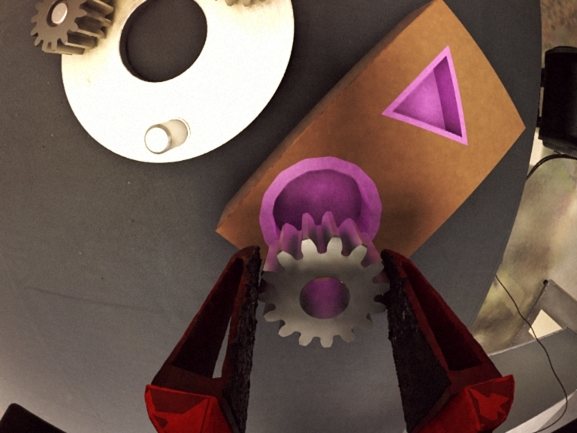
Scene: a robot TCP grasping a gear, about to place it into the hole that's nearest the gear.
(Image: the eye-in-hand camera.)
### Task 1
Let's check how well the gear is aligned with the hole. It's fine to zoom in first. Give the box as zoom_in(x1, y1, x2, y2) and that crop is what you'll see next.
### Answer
zoom_in(170, 110, 430, 370)
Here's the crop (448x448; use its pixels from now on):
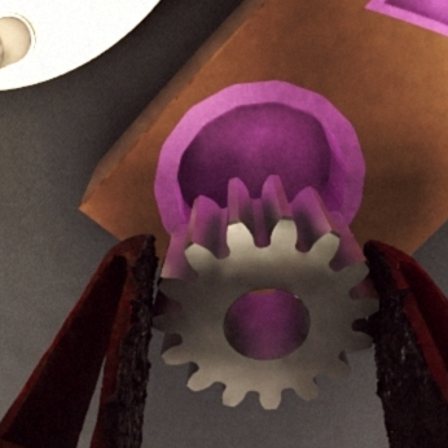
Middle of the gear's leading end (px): (260, 264)

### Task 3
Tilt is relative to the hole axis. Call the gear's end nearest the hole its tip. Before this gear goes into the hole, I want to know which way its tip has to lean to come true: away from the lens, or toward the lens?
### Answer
Toward the lens

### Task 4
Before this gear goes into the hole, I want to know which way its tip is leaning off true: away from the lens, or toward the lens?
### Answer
Away from the lens

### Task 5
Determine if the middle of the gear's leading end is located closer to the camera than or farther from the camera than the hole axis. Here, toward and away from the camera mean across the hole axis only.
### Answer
Farther

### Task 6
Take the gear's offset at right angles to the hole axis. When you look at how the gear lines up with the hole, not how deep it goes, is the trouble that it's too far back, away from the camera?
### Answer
Yes
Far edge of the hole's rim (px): (285, 257)

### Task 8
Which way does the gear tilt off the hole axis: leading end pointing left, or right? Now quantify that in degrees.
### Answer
Right, 3 degrees

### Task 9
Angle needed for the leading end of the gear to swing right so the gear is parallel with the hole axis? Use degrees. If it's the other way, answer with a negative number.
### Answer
-3
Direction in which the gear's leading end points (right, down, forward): [0.05, -0.29, 0.96]
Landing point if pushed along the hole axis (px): (247, 216)
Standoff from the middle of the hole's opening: 24.4 mm
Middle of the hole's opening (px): (263, 187)
